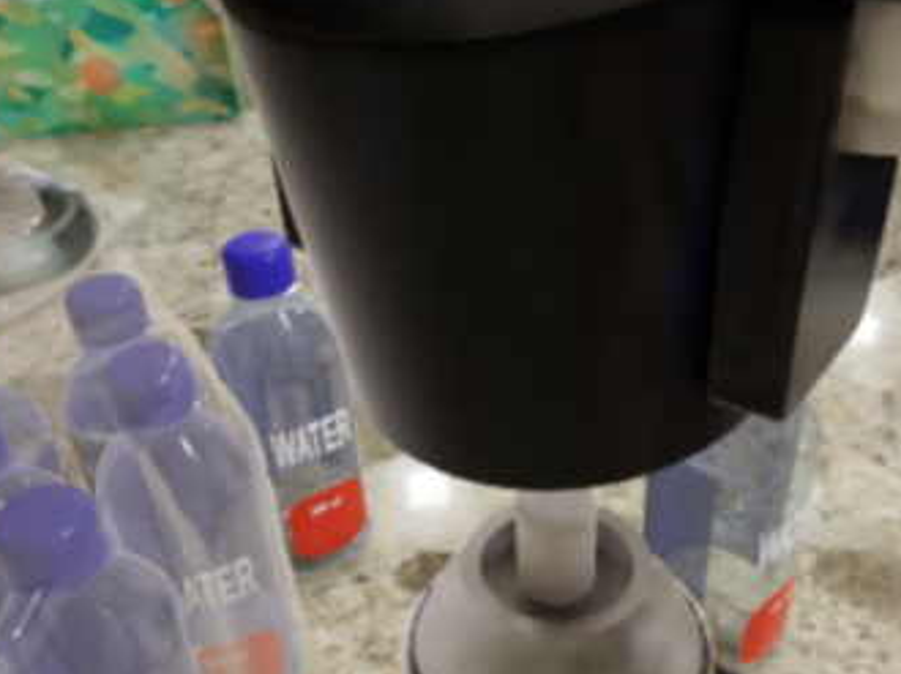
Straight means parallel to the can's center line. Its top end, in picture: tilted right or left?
left
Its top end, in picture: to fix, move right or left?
right
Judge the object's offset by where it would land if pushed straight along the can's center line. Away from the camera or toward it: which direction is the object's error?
Toward the camera.
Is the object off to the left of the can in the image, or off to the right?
It's off to the right.
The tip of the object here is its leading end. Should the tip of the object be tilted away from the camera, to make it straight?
No
